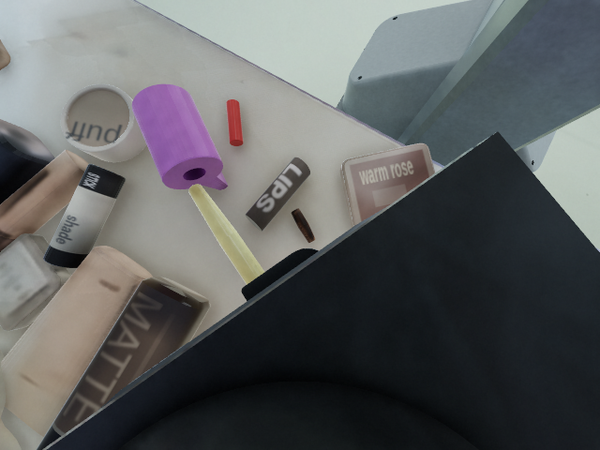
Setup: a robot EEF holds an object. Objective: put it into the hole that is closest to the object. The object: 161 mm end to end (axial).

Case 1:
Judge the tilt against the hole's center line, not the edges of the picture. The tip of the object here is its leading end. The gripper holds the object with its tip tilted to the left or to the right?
The tip is tilted to the left.
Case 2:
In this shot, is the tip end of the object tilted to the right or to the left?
It's tilted to the left.
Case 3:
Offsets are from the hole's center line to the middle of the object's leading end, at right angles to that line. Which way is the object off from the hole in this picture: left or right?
left
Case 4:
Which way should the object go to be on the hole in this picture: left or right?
right
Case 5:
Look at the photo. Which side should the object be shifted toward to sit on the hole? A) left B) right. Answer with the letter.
B
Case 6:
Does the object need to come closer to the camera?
No.
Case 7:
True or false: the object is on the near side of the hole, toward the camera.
True
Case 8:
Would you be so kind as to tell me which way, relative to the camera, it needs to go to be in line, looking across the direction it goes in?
Away from the camera
